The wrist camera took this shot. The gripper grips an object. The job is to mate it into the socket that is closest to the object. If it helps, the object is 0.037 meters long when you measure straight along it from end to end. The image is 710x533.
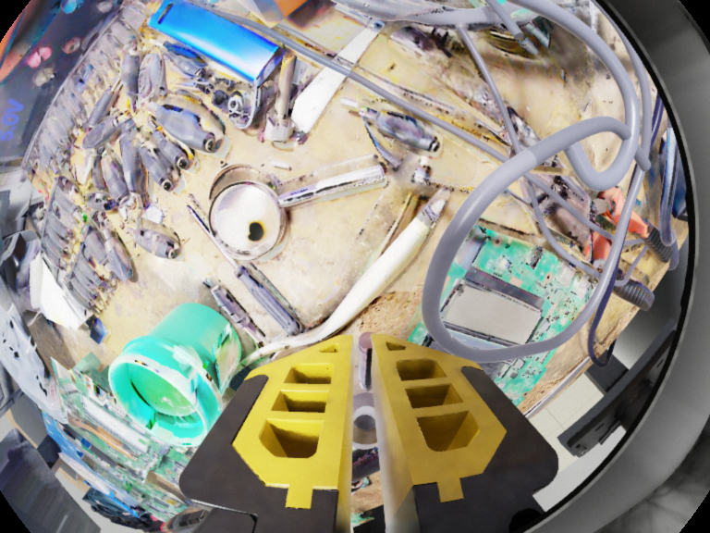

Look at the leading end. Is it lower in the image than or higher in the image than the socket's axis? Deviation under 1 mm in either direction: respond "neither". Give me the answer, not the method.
higher
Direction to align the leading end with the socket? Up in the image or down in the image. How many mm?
9.3 mm down
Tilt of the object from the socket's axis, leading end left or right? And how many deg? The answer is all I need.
1° right
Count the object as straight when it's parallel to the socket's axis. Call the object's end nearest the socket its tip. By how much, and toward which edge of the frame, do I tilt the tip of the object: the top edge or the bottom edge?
10° toward the top edge
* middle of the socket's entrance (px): (366, 418)
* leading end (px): (367, 390)
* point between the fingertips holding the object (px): (361, 345)
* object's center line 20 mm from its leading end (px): (368, 366)
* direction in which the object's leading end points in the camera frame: [0.01, 0.77, 0.64]
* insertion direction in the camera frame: [0.00, 0.65, 0.76]
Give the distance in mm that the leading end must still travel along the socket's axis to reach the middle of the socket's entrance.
Can't tell exactly when looking along the axis: probably 13 to 28 mm. A side view would settle it.
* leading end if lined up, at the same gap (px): (367, 411)
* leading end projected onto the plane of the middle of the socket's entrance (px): (365, 398)
